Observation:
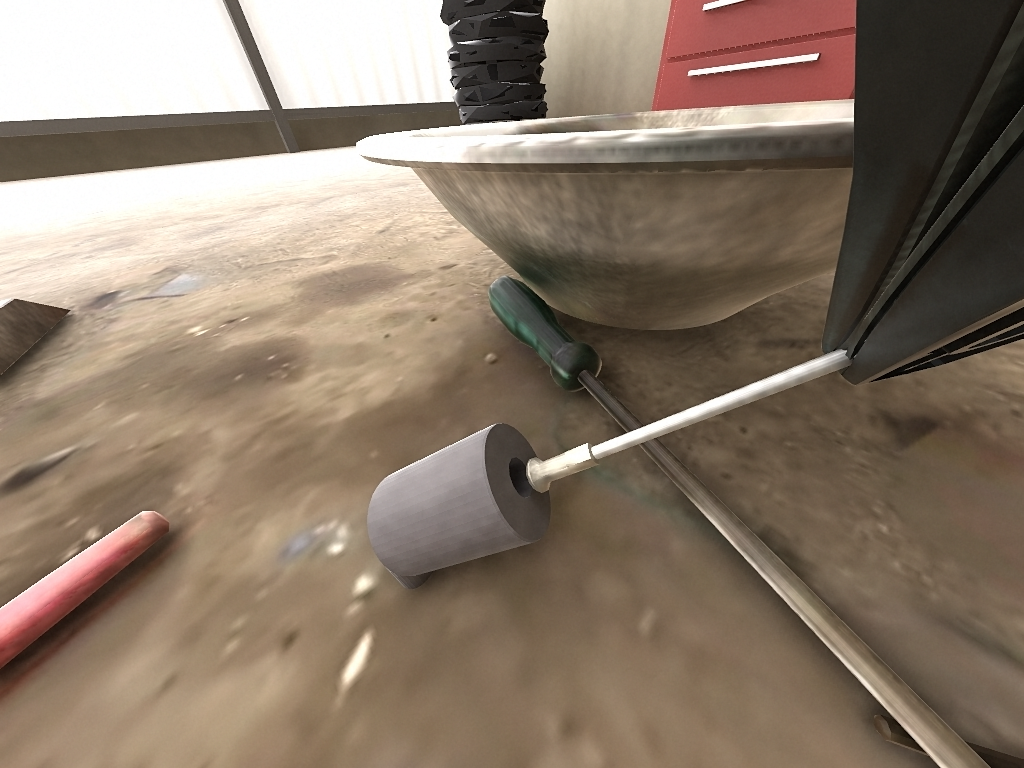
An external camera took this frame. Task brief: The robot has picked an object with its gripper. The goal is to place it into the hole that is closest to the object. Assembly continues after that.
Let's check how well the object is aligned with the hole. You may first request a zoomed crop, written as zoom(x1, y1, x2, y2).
zoom(470, 400, 610, 540)
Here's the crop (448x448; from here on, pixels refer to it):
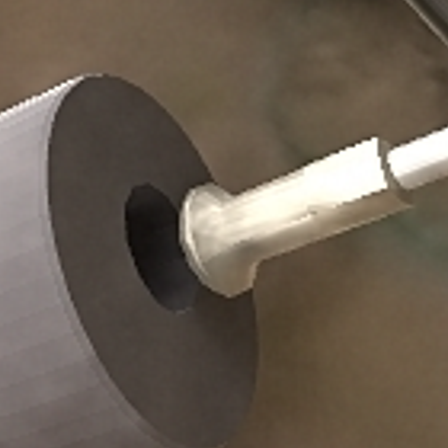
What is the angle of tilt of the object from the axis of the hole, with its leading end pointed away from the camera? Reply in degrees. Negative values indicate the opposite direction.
6
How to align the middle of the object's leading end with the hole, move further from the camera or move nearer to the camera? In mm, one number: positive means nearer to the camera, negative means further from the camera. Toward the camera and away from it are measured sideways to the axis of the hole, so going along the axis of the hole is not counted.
4.0
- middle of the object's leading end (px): (201, 246)
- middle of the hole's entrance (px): (162, 246)
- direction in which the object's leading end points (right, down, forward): [-0.76, 0.45, 0.47]
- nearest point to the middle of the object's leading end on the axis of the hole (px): (176, 241)
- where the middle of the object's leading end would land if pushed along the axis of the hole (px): (187, 251)
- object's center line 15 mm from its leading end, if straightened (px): (364, 184)
